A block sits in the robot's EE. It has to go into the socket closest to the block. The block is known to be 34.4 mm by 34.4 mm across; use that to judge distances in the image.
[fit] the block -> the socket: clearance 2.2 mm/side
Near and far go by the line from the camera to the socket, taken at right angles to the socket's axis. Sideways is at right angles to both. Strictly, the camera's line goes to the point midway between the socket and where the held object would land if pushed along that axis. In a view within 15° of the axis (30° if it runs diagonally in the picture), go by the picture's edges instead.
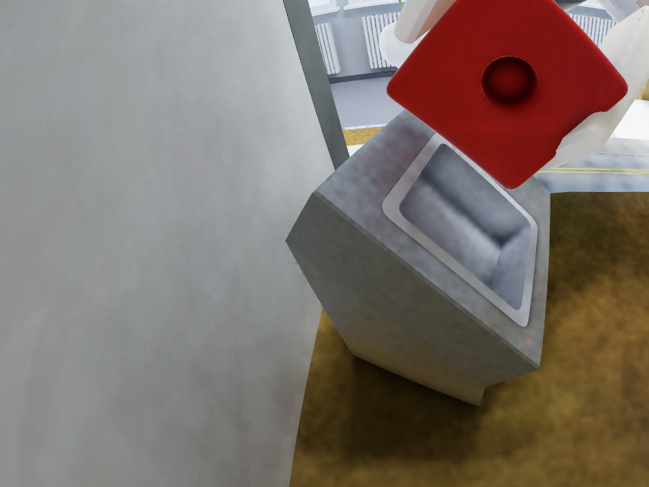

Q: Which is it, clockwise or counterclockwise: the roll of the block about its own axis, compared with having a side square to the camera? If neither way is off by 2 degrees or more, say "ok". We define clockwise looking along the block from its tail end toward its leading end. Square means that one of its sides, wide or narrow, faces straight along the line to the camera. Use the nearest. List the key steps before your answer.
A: Across its leading end, its midline runs from [397, 75] to [505, 161]
Square to the camera, that would run from [401, 73] to [505, 166]
So it's rolled about 11° counterclockwise
Answer: Counterclockwise

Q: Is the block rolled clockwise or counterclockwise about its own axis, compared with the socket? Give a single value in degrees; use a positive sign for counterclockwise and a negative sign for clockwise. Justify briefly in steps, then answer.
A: Across its leading end, its midline runs from [397, 75] to [505, 161]
Matched to the socket, that would run from [400, 73] to [505, 165]
So it's rolled about 8° counterclockwise
Answer: +8

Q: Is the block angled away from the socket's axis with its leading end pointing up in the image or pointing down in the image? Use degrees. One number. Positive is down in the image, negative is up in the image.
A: +1

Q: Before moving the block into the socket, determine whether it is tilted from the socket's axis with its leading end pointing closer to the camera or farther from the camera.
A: Closer

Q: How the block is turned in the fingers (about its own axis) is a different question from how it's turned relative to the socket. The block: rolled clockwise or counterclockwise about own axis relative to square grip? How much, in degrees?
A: 8 degrees counterclockwise

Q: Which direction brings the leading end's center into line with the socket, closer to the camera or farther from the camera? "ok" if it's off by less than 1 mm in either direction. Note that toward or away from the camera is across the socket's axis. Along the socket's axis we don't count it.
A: ok
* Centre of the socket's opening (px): [478, 217]
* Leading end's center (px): [454, 118]
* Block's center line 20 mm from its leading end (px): [512, 59]
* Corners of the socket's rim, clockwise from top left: [442, 140], [531, 222], [520, 314], [395, 210]
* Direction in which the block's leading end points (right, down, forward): [-0.59, 0.53, 0.61]
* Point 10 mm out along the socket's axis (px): [505, 196]
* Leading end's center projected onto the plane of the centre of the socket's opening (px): [419, 156]
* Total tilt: 5 degrees
